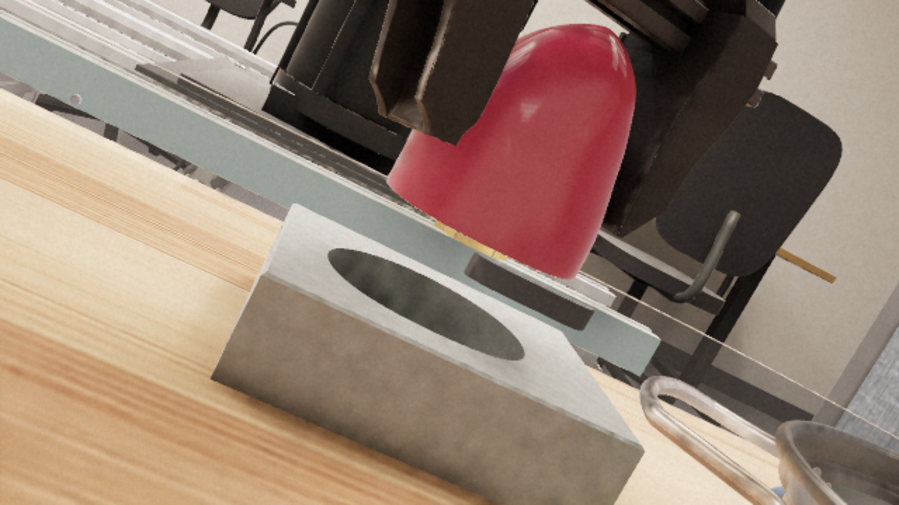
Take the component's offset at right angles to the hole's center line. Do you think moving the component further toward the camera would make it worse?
No

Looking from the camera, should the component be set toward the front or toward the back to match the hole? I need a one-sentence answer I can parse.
It should be set toward the front.

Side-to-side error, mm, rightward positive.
2.5 mm
